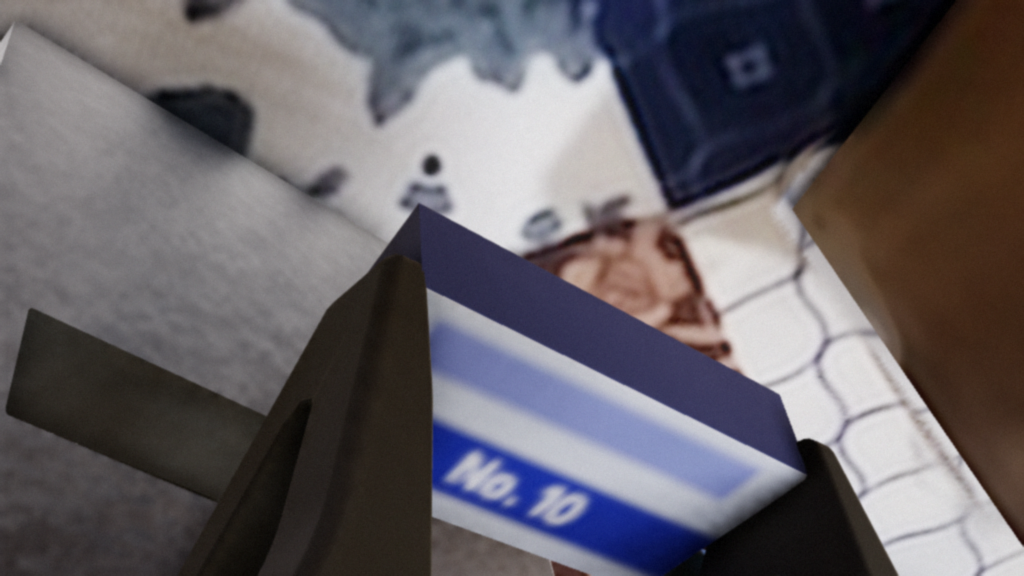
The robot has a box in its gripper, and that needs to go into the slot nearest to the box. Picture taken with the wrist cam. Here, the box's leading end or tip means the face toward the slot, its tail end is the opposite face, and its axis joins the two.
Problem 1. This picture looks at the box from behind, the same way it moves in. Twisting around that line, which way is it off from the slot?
Clockwise.
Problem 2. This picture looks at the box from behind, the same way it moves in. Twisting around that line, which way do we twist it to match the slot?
Counterclockwise.
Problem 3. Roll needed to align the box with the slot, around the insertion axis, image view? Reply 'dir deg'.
ccw 1.9
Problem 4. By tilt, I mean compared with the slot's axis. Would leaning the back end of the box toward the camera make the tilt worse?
Yes
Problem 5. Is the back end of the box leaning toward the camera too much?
Yes
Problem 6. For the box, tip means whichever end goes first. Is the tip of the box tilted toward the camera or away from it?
away
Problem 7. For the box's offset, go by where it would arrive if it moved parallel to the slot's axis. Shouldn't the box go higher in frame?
Yes
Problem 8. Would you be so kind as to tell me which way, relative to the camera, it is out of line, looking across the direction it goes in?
Away from the camera
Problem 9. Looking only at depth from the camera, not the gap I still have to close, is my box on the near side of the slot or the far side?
It's on the far side.
